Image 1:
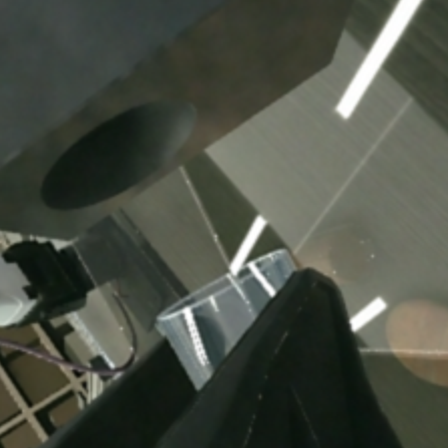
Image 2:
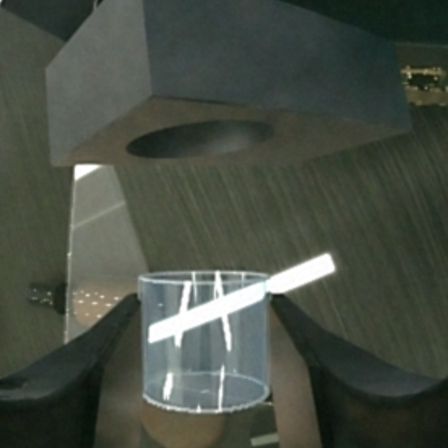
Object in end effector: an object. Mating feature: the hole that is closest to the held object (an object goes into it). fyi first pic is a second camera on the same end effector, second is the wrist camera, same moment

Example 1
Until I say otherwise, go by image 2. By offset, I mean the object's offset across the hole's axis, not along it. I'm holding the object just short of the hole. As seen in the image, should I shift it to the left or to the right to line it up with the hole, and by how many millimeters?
To the right, 3.7 mm
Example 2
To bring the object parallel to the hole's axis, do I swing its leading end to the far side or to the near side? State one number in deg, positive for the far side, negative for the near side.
2
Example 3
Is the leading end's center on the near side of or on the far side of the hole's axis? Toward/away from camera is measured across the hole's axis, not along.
far side
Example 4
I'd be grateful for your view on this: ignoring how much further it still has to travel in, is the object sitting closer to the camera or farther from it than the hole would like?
farther
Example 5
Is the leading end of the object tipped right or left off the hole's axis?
right
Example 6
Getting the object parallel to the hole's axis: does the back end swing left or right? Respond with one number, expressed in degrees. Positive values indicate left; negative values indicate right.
-7
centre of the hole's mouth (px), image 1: (122, 160)
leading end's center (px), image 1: (220, 282)
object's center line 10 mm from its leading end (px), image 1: (238, 315)
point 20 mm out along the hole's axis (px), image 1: (167, 231)
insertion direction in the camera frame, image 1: [-0.53, -0.84, -0.03]
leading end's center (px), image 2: (204, 275)
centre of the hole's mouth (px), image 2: (201, 141)
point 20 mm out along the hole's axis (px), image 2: (210, 213)
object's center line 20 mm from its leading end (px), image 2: (205, 343)
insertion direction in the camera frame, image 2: [-0.12, -0.99, 0.04]
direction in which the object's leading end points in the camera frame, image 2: [0.00, -1.00, 0.01]
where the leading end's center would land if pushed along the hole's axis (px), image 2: (189, 151)
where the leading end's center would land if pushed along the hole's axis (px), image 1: (145, 163)
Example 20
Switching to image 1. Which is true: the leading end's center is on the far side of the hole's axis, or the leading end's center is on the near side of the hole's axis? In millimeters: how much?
far side, 10.2 mm
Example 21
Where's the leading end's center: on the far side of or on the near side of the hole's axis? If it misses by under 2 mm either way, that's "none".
far side
